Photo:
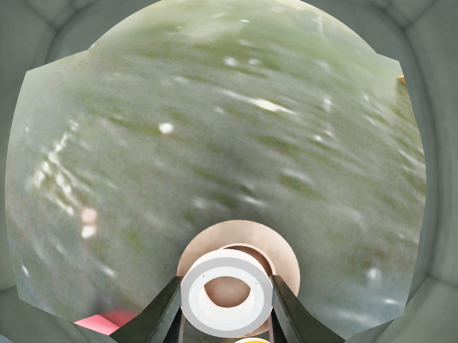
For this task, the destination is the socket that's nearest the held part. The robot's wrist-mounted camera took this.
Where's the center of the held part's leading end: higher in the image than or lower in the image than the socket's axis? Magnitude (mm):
3.9 mm lower

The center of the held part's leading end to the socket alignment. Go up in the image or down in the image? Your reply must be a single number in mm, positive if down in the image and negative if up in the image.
-3.9

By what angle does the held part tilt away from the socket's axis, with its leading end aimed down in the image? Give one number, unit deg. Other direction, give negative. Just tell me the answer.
-18

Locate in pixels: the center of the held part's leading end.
(227, 287)

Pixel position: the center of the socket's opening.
(239, 279)

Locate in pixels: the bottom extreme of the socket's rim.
(239, 315)

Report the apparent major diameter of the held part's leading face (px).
82

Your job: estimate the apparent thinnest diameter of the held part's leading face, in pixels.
72

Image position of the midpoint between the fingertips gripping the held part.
(226, 284)

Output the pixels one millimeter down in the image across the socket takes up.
1.6

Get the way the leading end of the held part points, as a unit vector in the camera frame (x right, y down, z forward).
[0.01, 0.18, 0.98]

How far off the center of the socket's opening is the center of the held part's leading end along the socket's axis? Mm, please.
Unclear from nearly end-on: roughly 5 to 19 mm. A look from the side would settle it.

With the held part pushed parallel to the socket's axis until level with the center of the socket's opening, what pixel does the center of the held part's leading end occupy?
(227, 285)
